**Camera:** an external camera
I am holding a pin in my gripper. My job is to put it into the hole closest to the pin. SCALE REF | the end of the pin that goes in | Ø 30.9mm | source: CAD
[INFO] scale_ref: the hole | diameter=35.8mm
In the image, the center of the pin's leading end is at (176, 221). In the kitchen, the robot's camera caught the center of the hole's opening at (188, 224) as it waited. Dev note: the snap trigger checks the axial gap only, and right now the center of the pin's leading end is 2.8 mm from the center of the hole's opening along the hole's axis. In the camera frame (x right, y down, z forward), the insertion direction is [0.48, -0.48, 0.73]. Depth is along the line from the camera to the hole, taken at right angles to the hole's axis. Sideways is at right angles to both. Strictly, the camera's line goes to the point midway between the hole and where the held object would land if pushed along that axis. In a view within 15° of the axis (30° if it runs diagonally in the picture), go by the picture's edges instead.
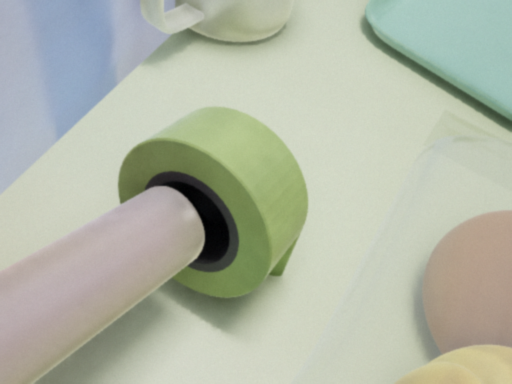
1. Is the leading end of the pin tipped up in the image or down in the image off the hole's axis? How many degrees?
6° down

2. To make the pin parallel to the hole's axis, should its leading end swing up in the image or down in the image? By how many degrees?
6° up

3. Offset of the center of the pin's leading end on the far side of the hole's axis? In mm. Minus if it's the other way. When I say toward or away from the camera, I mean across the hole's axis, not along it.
1.0

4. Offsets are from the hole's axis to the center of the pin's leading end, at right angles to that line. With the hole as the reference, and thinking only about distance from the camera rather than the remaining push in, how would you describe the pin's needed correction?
Closer to the camera

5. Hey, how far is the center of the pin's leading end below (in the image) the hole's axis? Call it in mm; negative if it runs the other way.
-3.7

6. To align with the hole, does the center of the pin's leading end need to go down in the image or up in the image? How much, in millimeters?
3.7 mm down

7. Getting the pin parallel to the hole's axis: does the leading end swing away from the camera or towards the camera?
away
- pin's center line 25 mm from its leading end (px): (124, 255)
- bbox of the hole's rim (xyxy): [151, 181, 229, 263]
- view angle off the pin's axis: 54°
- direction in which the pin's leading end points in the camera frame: [0.57, -0.41, 0.71]
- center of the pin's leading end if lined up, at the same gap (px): (184, 228)
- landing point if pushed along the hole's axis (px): (180, 217)
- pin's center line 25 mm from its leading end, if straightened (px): (130, 261)
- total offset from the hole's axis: 3.9 mm
